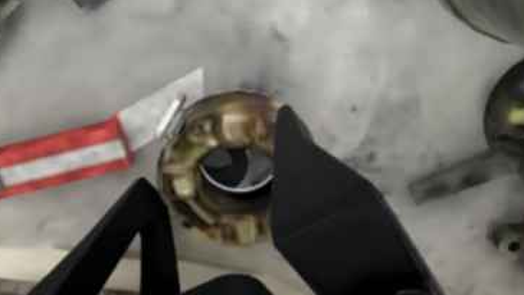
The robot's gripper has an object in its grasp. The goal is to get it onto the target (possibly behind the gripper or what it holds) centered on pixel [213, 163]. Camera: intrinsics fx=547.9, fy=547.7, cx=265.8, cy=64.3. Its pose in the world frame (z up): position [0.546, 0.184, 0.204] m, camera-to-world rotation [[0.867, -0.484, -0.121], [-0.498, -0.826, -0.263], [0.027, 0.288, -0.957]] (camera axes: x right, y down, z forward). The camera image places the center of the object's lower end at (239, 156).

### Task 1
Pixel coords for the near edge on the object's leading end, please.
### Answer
(246, 90)

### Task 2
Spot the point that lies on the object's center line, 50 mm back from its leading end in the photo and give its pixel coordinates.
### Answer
(235, 256)

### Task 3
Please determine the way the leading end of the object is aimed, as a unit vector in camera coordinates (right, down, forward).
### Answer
[-0.02, -0.39, 0.92]

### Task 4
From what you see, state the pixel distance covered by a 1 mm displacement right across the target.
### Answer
2.7

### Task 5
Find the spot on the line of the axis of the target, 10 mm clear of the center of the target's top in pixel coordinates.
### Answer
(211, 176)

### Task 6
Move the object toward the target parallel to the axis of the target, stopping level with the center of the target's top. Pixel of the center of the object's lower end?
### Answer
(239, 148)

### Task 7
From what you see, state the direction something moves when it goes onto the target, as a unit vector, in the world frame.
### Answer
[0.00, 0.00, -1.00]

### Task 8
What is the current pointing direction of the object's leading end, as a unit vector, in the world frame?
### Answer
[0.06, 0.09, -0.99]

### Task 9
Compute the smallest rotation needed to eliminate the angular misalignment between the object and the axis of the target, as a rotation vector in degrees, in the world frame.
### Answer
[-5, 3, 0]

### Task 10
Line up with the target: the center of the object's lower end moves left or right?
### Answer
Left

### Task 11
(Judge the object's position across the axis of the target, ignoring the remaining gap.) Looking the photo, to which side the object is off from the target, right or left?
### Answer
Right

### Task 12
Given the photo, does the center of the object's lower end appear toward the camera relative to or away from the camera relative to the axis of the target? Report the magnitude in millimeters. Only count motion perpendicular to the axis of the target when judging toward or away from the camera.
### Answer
Toward, 7 mm

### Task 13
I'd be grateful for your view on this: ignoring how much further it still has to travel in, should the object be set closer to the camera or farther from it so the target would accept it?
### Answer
farther

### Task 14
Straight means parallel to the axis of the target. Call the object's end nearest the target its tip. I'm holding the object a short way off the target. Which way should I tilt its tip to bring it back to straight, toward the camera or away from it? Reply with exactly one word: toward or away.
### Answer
away

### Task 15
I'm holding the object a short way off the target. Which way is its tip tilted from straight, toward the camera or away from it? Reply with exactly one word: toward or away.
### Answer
toward

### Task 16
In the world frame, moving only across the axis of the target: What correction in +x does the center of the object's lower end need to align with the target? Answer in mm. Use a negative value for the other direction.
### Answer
-11

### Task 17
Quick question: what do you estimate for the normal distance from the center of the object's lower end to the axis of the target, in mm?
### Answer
11 mm
